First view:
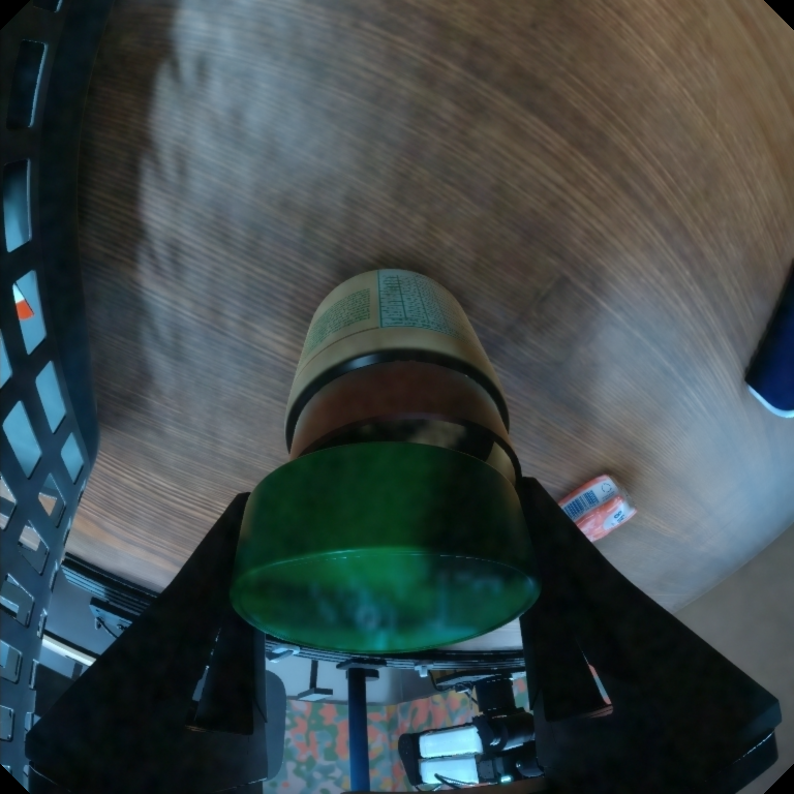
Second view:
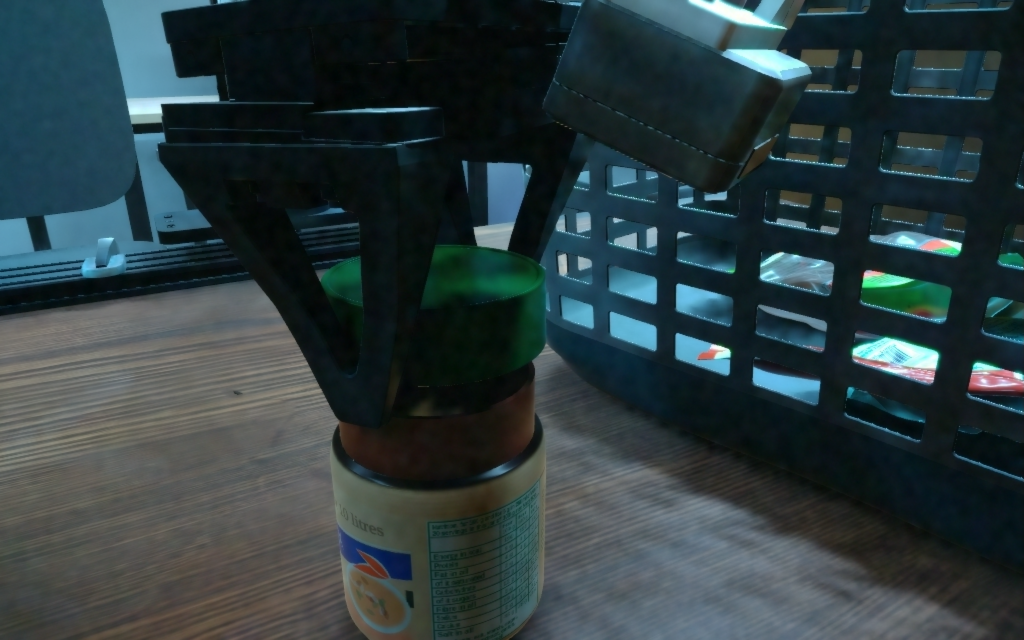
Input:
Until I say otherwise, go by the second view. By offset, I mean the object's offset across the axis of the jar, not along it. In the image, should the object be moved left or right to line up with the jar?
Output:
Left
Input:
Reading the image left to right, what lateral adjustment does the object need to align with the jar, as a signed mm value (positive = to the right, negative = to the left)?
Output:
-0.7 mm
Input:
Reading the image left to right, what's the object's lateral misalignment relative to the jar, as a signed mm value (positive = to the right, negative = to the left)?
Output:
+0.7 mm
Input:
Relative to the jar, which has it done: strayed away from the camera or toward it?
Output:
away
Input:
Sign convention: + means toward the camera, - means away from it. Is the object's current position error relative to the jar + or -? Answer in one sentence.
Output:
The error is -.
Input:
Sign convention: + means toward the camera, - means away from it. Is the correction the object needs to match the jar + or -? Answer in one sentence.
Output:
The correction is +.
